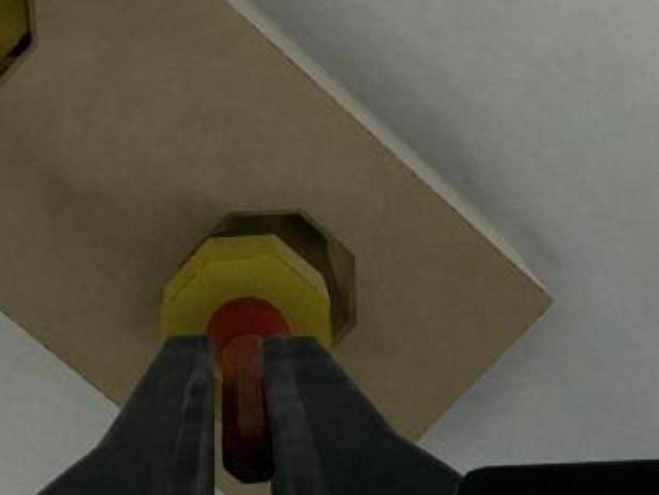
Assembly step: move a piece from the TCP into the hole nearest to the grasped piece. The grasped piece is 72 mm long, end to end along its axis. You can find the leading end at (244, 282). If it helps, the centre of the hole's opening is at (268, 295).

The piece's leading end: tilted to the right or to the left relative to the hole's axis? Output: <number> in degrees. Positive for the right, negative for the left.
1
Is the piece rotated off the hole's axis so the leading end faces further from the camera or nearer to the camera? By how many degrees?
4 deg further
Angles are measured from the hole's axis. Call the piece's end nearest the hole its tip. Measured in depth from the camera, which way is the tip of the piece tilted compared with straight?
Away from the camera
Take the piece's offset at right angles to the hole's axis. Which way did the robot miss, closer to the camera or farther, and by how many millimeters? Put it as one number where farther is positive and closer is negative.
-3.1 mm
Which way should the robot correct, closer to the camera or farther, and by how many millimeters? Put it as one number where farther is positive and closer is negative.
+3.1 mm
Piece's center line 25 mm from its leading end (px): (247, 328)
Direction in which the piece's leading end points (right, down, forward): [-0.05, -0.16, 0.99]
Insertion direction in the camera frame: [-0.07, -0.22, 0.97]
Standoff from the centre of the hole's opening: 2.3 mm
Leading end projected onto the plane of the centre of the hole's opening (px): (244, 278)
